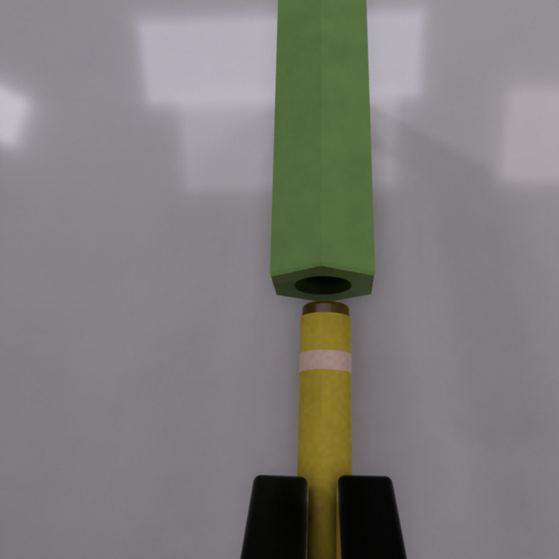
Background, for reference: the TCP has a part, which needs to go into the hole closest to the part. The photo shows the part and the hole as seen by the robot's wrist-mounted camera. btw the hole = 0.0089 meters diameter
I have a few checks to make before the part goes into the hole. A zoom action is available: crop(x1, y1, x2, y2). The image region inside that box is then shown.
crop(150, 200, 490, 540)
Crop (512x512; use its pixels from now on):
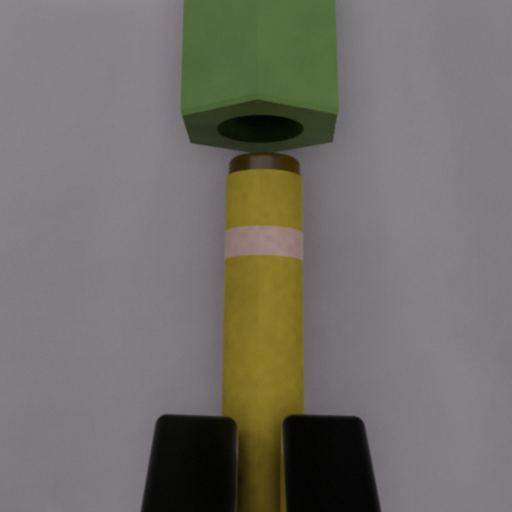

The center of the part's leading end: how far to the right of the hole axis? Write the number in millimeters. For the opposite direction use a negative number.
0.4

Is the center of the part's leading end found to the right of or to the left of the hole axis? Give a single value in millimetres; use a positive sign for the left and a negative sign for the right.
-0.4

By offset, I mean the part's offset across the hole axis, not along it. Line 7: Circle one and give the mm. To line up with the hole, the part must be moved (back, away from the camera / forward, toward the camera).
Forward, toward the camera, 2.2 mm

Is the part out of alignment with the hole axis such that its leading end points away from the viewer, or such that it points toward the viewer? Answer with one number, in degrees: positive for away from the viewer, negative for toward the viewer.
-1

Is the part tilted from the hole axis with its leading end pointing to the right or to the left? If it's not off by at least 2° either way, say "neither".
neither

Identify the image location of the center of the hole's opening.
(260, 129)

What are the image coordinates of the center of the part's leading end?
(264, 160)

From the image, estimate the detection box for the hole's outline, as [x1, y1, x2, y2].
[216, 115, 303, 142]

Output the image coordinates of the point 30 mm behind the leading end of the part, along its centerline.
(262, 468)

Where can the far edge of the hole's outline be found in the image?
(260, 142)

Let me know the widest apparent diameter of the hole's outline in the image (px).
87 px

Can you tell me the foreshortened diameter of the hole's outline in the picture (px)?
28 px

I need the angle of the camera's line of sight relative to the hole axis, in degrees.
71°

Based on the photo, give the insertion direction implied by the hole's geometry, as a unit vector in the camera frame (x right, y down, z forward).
[0.02, -0.94, 0.33]

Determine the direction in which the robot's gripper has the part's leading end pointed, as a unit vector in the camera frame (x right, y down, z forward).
[0.03, -0.95, 0.31]

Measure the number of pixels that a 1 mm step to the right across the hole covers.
9.8

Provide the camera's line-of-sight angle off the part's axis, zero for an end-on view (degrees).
75°

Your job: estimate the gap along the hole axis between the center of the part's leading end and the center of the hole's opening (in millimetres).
2.7 mm

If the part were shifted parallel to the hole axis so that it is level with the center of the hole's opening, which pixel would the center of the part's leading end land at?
(264, 136)
